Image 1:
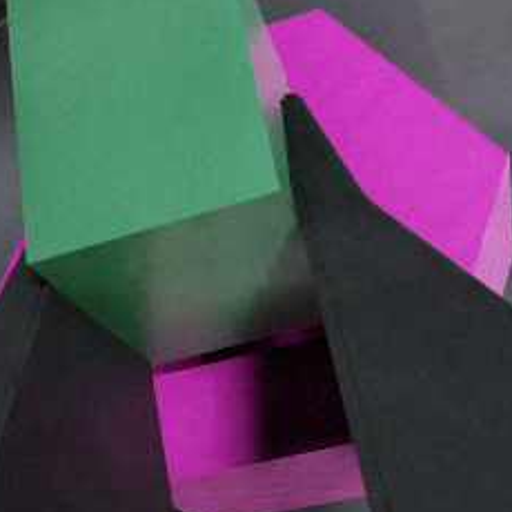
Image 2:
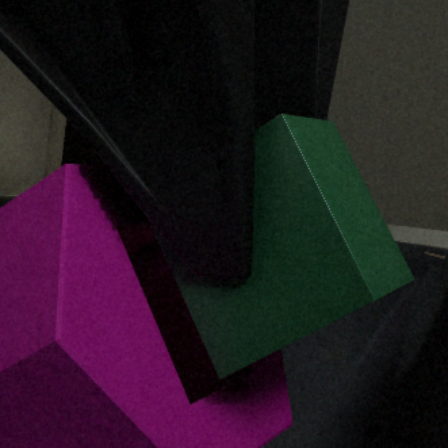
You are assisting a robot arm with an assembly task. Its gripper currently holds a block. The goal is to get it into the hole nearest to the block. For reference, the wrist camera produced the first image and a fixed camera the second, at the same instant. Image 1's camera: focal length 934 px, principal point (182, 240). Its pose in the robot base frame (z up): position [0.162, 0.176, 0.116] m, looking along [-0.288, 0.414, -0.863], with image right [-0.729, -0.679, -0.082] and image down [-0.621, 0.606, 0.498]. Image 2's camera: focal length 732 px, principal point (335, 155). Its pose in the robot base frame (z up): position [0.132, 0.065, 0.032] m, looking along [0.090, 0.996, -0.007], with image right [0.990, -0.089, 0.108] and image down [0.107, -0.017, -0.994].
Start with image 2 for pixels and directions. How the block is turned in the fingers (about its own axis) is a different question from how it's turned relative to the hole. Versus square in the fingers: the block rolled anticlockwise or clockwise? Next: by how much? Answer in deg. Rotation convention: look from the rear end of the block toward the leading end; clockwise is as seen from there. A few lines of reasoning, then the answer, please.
Across its leading end, its midline runs from (177, 200) to (251, 363)
Square in the fingers, that would run from (177, 200) to (251, 363)
So it's rolled about 0°
So: 0°
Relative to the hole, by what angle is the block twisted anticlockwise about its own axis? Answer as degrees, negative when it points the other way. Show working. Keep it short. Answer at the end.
Across its leading end, its midline runs from (177, 200) to (251, 363)
Matched to the hole, that would run from (178, 200) to (250, 363)
So it's rolled about 1° anticlockwise
So: 1
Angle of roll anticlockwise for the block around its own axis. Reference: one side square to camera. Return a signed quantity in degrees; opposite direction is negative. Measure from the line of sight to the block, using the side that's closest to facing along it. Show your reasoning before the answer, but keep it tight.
Across its leading end, its midline runs from (177, 200) to (251, 363)
Square to the camera, that would run from (170, 201) to (257, 359)
So it's rolled about 8° clockwise
So: -8
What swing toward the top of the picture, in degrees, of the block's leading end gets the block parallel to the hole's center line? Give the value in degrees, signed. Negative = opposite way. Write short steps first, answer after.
Leading end at (213, 279)
30 mm back along its center line: (327, 215)
If it were straight, that would be at (328, 216)
The difference has a component of 1.1 px toward the top of the picture
At about 4.99 px/mm, that's 1.1 / 4.99 = 0.2 mm
Its rear end leans asin(0.2 / 30) = 0° that way
So: 0
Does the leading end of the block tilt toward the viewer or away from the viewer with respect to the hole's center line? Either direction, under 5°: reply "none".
none
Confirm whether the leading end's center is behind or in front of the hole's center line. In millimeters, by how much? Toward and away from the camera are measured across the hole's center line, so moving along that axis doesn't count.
In front, 0.2 mm
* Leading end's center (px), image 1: (221, 213)
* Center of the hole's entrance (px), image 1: (233, 227)
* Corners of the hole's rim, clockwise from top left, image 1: (134, 142), (297, 92), (351, 329), (163, 374)
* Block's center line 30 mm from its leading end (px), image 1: (145, 99)
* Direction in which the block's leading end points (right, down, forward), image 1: [0.32, 0.40, 0.86]
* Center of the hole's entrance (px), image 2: (189, 302)
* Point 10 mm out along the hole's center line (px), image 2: (224, 283)
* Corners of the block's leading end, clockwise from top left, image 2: (140, 203), (208, 198), (279, 348), (219, 380)
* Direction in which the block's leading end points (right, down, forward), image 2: [-0.81, 0.49, 0.32]
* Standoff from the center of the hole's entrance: 8.0 mm
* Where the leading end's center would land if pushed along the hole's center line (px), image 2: (185, 295)
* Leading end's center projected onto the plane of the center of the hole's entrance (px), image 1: (237, 237)
